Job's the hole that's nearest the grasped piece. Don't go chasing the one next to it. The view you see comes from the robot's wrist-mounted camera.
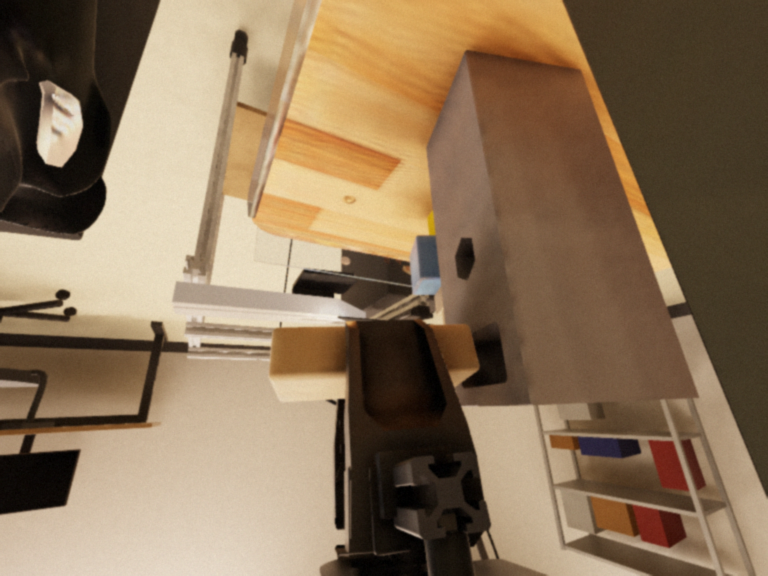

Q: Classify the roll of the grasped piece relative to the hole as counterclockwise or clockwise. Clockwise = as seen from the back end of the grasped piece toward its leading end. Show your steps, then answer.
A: Across its leading end, its midline runs from (455, 339) to (464, 382)
Matched to the hole, that would run from (456, 338) to (462, 383)
So it's rolled about 11° counterclockwise
Answer: counterclockwise
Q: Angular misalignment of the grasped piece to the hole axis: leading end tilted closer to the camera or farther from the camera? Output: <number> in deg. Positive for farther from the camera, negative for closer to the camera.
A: 0
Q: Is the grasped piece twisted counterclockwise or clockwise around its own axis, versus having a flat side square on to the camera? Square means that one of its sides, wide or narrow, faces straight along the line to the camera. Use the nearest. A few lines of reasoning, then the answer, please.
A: Across its leading end, its midline runs from (455, 339) to (464, 382)
Square to the camera, that would run from (457, 337) to (461, 383)
So it's rolled about 18° counterclockwise
Answer: counterclockwise
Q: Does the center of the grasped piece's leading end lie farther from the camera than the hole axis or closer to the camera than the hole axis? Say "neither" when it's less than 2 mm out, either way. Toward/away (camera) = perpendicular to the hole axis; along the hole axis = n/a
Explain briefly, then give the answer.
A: Leading end at (459, 360), hole at (478, 358)
Gap along the axis ≈ 2.8 mm
Pushed straight in, it lands at (467, 360)
Its miss has a component of 11.3 px farther from the camera
Scale that way ≈ 1.32 px/mm
Offset = 11.3 / 1.32 = 8.6 mm
Answer: farther
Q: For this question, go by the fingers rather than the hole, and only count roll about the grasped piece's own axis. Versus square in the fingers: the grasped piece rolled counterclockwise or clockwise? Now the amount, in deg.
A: 1° clockwise
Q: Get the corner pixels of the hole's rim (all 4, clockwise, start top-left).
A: (456, 340), (497, 320), (508, 382), (462, 389)
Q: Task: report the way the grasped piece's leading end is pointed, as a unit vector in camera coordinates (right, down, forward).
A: [0.98, 0.01, 0.19]
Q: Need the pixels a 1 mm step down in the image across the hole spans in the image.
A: 3.1
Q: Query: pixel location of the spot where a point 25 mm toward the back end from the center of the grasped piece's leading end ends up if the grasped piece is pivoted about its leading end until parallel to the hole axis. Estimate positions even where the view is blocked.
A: (389, 361)
